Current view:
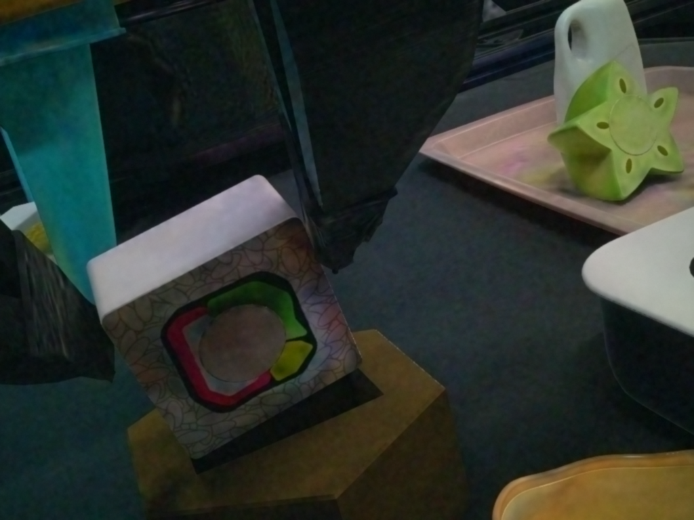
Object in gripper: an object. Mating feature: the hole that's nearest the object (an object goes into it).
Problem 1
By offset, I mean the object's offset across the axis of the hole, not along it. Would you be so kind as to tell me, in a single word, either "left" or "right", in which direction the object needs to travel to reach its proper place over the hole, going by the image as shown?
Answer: right
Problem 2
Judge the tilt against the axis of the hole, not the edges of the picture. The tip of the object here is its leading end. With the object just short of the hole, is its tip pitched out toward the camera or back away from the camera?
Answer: Back away from the camera
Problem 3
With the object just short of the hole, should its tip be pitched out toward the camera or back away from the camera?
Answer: Out toward the camera
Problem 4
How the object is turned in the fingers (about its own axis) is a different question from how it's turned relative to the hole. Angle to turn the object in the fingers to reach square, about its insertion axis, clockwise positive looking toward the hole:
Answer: +11°
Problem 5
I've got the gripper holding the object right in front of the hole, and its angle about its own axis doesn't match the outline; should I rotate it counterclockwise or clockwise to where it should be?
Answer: Rotate it 2° counterclockwise.
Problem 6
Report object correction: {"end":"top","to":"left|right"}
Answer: {"end":"top","to":"right"}
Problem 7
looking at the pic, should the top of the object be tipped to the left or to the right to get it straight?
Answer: right
